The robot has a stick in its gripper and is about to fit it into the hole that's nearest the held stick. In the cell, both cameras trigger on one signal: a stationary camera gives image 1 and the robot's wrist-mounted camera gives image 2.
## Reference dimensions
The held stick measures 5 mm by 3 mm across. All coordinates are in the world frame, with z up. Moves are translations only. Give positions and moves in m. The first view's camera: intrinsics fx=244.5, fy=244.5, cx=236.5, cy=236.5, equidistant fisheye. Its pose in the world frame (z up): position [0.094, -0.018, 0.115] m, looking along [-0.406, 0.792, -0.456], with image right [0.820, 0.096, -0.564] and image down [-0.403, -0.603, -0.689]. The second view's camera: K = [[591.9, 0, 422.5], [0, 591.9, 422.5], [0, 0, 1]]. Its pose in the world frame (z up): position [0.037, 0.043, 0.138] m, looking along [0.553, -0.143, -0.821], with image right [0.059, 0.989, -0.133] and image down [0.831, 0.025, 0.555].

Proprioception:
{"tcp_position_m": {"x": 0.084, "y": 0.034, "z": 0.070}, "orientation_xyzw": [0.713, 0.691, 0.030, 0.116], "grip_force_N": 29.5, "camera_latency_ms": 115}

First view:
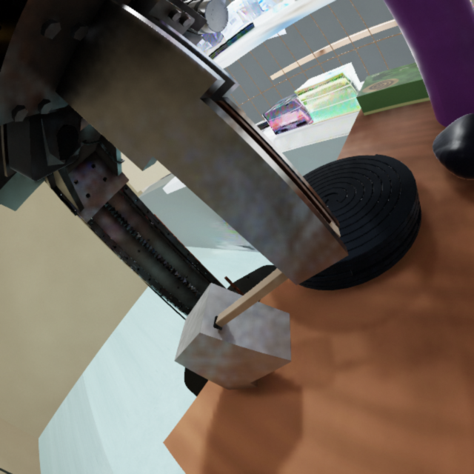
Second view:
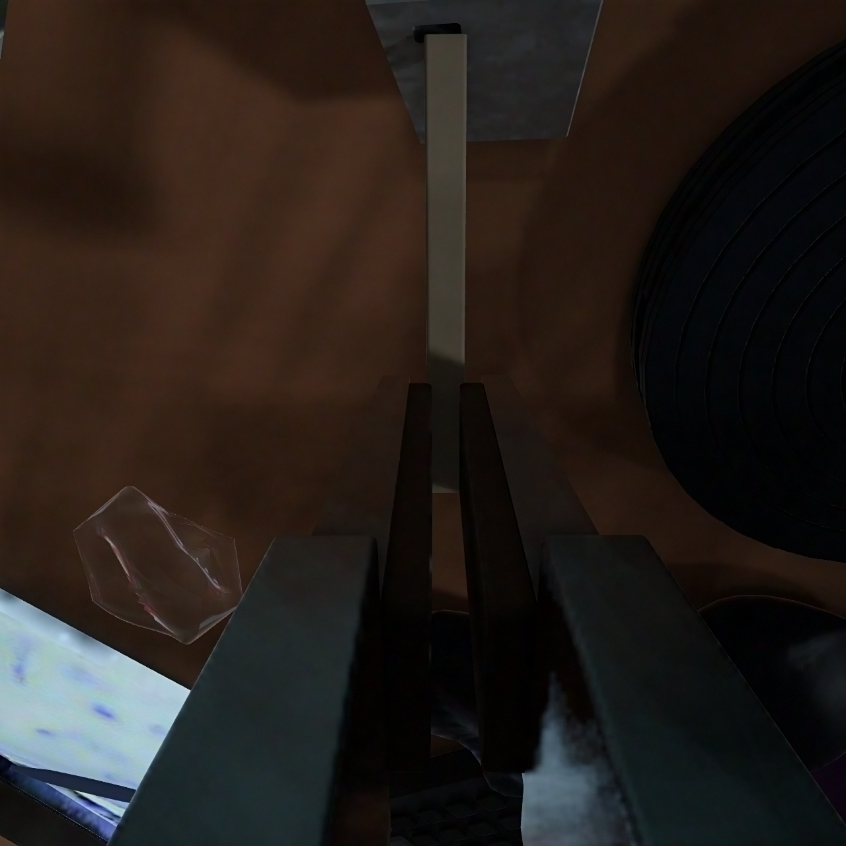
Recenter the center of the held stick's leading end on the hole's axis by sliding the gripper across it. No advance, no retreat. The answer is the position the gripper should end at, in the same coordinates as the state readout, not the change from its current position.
{"x": 0.084, "y": 0.033, "z": 0.070}

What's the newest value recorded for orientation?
[0.713, 0.691, 0.030, 0.116]
